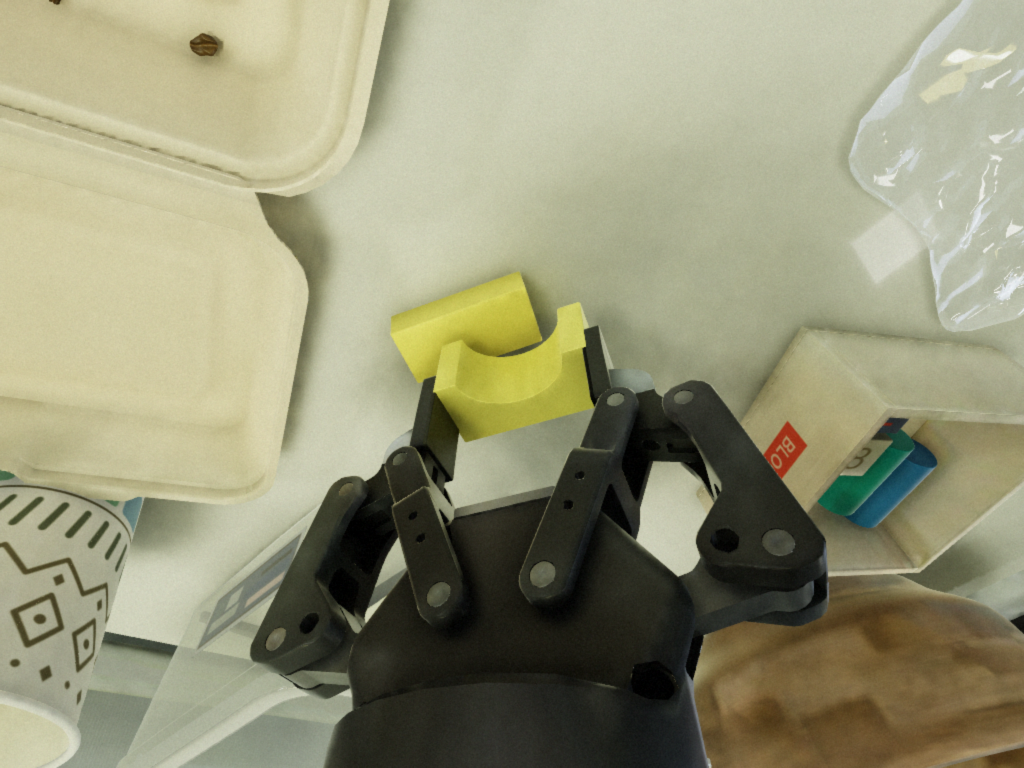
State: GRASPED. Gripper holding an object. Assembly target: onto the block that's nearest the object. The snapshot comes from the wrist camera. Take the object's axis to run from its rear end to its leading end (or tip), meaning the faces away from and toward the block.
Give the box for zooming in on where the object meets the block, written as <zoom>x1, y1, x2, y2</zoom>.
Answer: <zoom>310, 90, 710, 490</zoom>
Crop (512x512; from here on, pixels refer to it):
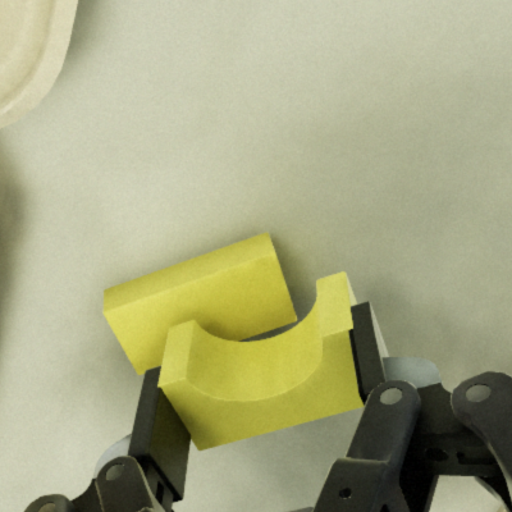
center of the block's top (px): (203, 317)
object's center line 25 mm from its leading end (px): (270, 384)
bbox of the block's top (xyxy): [101, 251, 299, 377]
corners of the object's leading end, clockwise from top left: (168, 327), (345, 269), (371, 342), (205, 390)
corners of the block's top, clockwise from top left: (101, 312), (275, 251), (299, 322), (137, 377)
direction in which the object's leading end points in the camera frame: [0.02, -0.64, 0.77]
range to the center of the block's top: 22.8 cm
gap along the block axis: 12.6 mm
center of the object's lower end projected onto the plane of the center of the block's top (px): (264, 312)

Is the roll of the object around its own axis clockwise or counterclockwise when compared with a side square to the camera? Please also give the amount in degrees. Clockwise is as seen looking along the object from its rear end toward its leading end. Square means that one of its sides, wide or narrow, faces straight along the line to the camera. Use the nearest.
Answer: counterclockwise, 21°

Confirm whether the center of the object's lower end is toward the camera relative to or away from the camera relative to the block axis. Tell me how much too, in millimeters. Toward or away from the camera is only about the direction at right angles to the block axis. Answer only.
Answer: away, 3.6 mm

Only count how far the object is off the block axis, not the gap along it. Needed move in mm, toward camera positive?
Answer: 3.6 mm

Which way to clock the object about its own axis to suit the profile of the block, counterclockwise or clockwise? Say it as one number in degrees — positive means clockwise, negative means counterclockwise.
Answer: 5

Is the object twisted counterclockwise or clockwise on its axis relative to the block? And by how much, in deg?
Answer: counterclockwise, 5°
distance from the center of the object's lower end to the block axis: 20.6 mm
